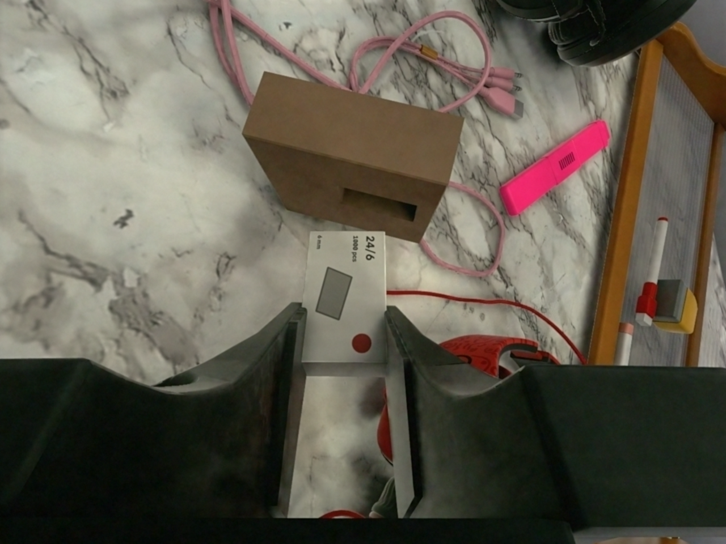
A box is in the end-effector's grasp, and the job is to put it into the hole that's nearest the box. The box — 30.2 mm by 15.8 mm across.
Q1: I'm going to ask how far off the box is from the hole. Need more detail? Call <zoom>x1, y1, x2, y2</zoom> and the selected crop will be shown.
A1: <zoom>190, 120, 480, 410</zoom>
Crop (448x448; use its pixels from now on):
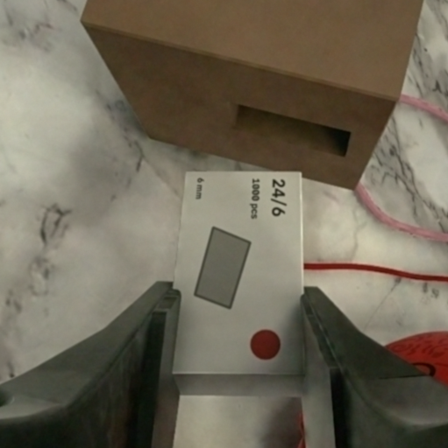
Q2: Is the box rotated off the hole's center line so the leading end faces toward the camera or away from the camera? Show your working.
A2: If it were straight, the box would be seen about 76° from end-on
It's seen about 54° from end-on
Its back end leans 76 - 54 = 22° toward the camera, so its leading end points away from the camera
Answer: away
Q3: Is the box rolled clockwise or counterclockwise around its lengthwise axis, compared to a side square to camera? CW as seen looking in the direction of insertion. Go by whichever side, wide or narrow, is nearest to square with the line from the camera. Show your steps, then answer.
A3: Across its leading end, its midline runs from (188, 188) to (300, 189)
Square to the camera, that would run from (188, 186) to (299, 191)
So it's rolled about 4° counterclockwise
Answer: counterclockwise
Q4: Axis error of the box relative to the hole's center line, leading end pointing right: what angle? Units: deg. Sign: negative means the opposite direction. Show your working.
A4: Leading end at (244, 188)
50 mm back along its center line: (236, 365)
If it were straight, that would be at (192, 370)
The difference has a component of 40.9 px right
At about 4.14 px/mm, that's 40.9 / 4.14 = 9.9 mm
Its back end leans asin(9.9 / 50) = 11° that way, so its leading end points left
Answer: -11
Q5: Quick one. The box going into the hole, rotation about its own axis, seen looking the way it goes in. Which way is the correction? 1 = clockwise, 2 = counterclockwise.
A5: 1
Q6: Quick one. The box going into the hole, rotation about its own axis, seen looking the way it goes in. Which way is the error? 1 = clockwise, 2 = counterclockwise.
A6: 2
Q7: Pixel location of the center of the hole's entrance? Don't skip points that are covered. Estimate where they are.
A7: (288, 130)
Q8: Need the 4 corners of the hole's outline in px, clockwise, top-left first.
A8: (226, 101), (353, 132), (344, 157), (232, 129)
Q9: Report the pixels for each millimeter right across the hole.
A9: 3.6
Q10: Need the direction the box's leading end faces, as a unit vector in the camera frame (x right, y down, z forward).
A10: [0.01, -0.85, 0.53]
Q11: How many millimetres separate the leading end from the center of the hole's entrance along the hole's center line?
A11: 19.9 mm
